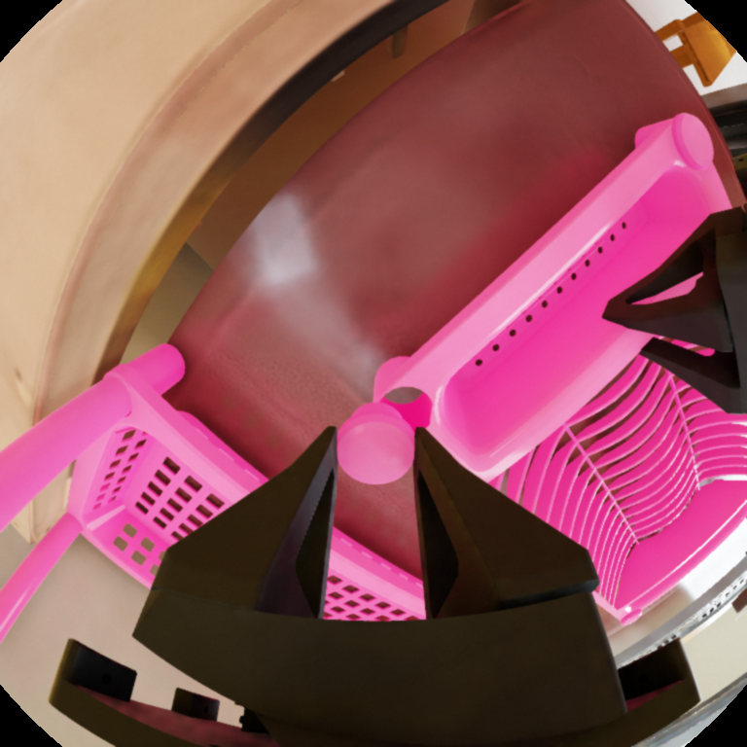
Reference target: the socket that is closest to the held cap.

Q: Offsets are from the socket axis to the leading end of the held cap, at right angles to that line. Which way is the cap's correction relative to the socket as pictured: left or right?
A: Right

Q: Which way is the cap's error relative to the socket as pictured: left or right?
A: Left

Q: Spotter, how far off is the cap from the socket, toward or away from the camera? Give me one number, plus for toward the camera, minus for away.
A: -2 mm
